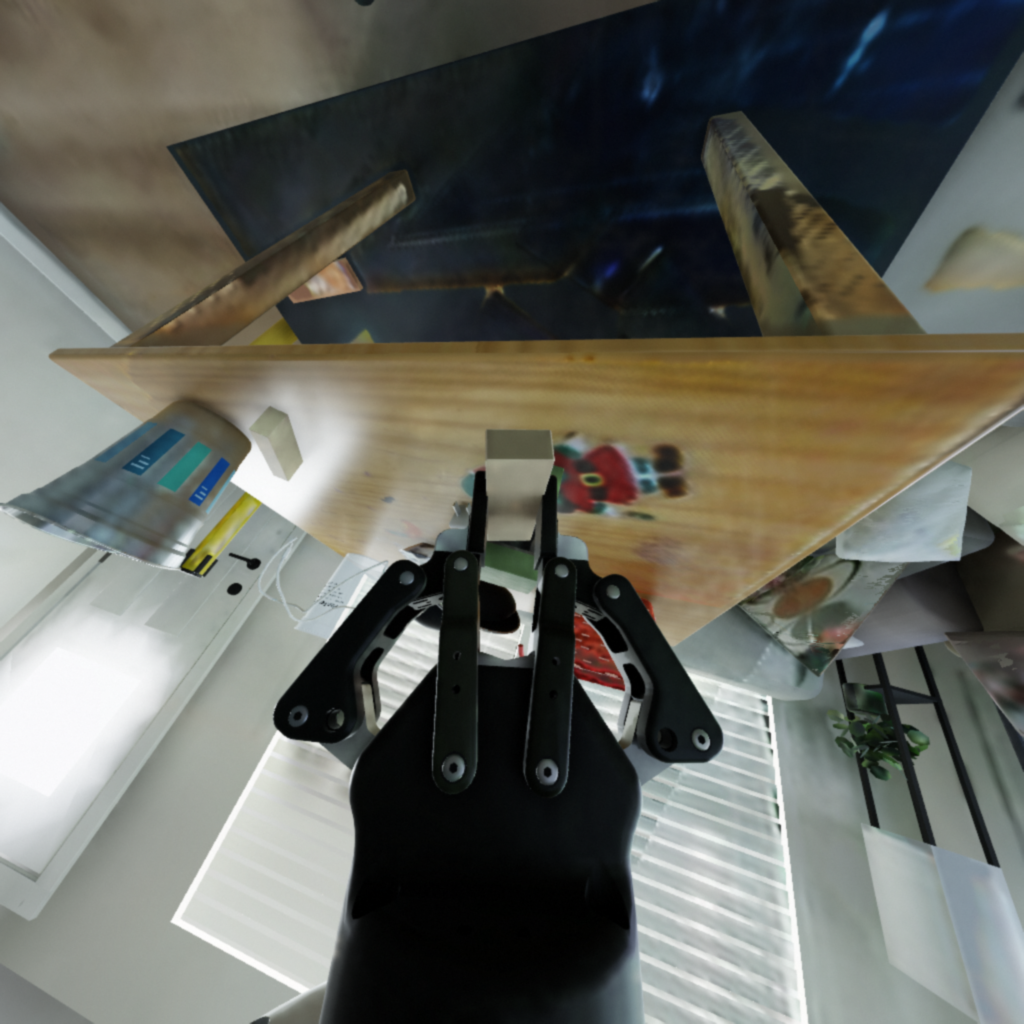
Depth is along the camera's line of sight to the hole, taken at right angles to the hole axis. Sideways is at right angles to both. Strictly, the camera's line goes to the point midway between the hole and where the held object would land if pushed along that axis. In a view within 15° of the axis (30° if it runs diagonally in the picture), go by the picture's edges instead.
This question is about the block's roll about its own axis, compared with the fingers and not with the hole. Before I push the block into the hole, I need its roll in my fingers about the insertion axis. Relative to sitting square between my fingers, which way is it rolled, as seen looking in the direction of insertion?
Counterclockwise
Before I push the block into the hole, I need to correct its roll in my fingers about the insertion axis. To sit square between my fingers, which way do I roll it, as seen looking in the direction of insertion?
Clockwise
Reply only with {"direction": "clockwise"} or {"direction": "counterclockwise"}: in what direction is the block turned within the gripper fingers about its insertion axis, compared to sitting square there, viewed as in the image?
{"direction": "counterclockwise"}
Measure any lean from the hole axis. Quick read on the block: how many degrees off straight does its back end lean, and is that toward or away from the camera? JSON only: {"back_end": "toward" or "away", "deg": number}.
{"back_end": "toward", "deg": 2}
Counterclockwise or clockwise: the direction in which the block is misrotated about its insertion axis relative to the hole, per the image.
counterclockwise
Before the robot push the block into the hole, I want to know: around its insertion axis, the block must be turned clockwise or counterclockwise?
Clockwise
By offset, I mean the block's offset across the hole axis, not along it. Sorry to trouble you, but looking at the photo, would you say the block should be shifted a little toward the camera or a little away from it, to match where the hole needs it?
away
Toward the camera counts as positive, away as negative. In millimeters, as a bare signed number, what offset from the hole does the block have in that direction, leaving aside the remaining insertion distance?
3.5
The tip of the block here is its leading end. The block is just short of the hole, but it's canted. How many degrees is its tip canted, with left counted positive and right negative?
-6°
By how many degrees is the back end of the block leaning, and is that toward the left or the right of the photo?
6°, toward the left.
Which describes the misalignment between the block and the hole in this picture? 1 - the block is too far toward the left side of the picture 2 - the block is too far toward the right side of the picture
1
